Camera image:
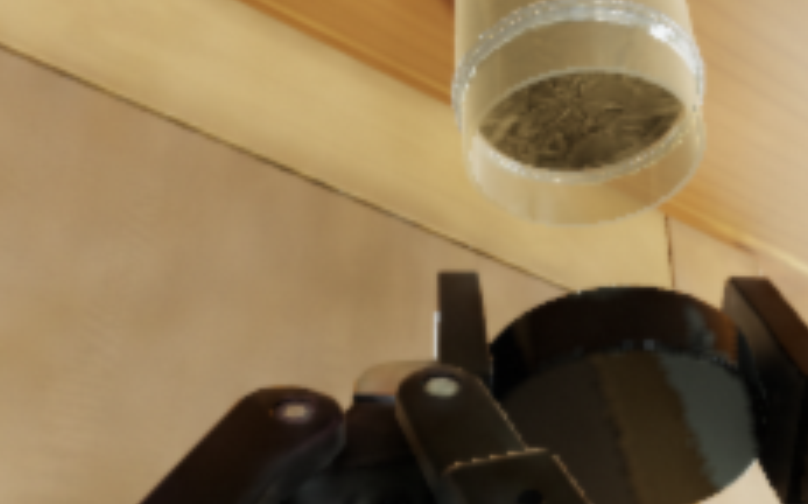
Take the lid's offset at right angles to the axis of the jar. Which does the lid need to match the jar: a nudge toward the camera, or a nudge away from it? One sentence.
It needs a nudge toward the camera.
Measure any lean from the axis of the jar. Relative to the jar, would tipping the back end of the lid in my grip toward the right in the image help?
No
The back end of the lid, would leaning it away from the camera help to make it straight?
Yes
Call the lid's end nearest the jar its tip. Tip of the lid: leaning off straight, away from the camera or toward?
Away
